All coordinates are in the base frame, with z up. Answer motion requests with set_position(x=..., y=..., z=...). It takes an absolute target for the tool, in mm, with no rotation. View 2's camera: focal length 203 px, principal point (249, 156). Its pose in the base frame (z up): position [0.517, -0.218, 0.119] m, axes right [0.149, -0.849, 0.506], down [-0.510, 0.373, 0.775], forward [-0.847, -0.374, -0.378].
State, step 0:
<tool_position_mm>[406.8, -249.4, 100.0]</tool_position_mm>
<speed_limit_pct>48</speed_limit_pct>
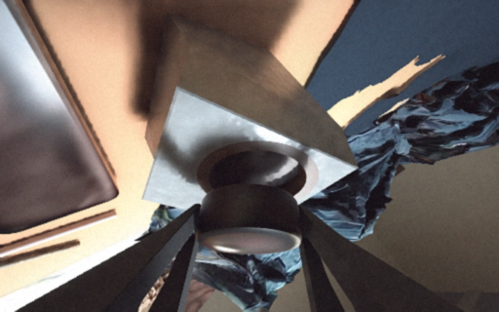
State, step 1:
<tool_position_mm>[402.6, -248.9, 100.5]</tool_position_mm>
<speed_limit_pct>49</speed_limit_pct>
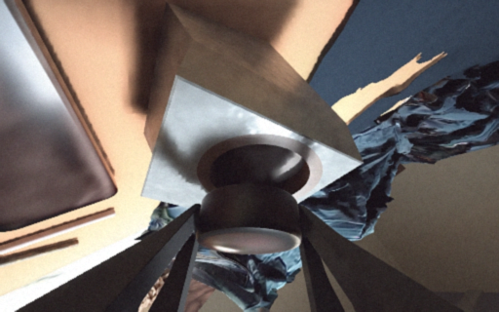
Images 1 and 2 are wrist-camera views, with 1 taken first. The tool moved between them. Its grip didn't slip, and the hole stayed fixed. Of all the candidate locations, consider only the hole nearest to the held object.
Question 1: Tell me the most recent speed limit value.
49%
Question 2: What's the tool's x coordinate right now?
402.6
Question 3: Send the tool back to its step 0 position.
set_position(x=406.8, y=-249.4, z=100.0)
